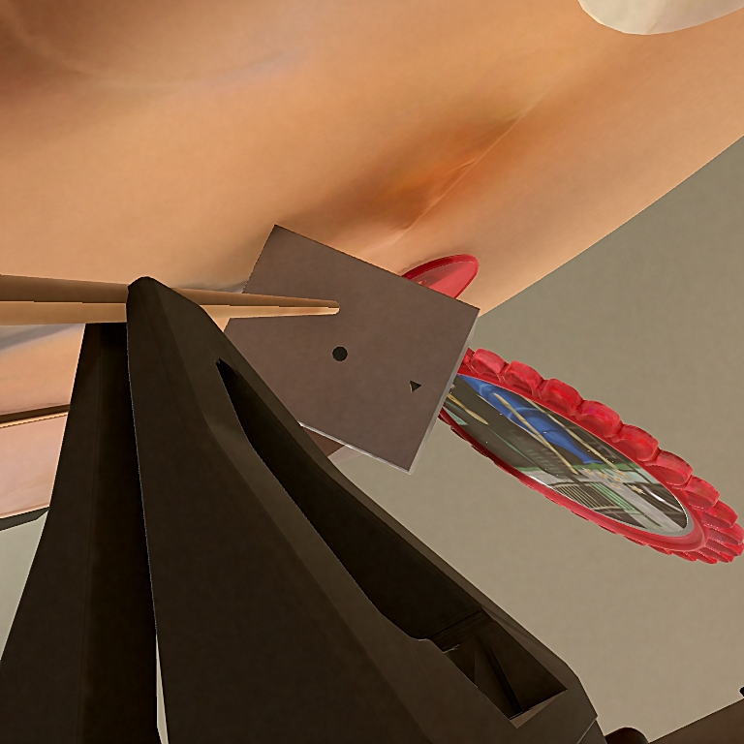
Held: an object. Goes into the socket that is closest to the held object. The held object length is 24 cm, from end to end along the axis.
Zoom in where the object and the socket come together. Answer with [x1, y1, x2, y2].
[260, 240, 410, 390]
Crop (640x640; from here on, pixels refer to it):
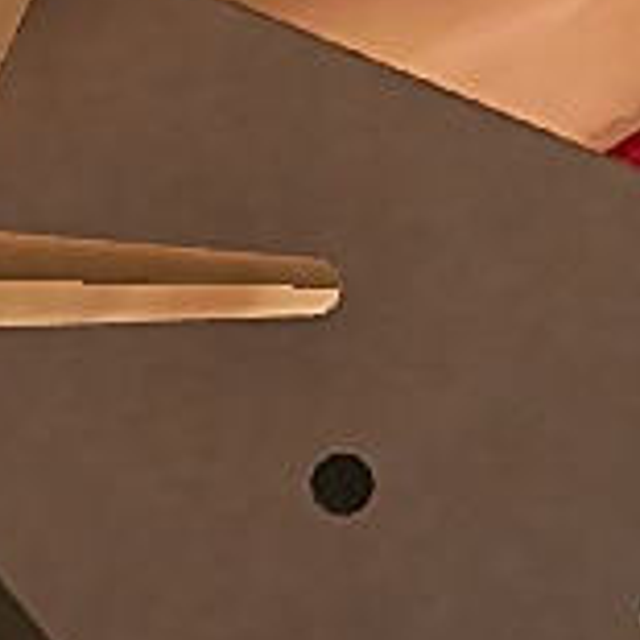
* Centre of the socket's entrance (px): (342, 484)
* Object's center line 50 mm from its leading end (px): (101, 281)

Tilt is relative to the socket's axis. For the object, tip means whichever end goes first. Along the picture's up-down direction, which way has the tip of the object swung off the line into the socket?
Upward

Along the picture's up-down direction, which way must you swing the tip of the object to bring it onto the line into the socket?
Downward
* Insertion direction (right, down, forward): [0.08, 0.16, 0.98]
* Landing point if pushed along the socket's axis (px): (365, 383)

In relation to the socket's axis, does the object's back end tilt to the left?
Yes

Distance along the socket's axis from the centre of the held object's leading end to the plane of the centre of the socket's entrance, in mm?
Hard to tell from nearly end-on: probably 17 to 44 mm. A look from the side would help.
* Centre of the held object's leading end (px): (313, 286)
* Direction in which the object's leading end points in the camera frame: [0.18, -0.08, 0.98]

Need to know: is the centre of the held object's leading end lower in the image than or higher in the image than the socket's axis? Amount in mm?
Higher, 8.1 mm

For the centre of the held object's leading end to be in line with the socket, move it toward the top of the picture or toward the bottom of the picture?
Down
